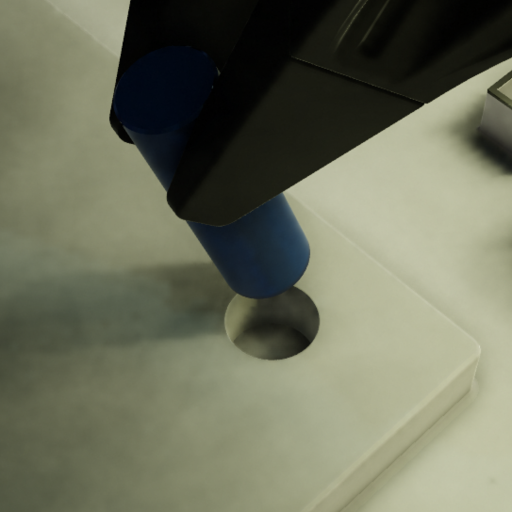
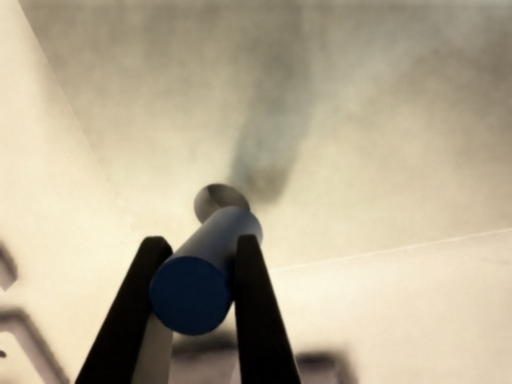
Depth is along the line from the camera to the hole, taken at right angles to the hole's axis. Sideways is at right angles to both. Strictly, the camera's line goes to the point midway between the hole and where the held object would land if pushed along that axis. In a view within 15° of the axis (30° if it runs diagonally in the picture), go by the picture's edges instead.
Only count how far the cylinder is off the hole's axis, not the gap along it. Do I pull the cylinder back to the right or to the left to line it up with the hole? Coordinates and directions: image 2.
left

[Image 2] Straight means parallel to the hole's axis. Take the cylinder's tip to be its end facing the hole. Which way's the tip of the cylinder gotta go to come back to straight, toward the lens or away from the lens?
Toward

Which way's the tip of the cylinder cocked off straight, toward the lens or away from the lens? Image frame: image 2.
Away

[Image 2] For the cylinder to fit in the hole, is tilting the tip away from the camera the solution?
No
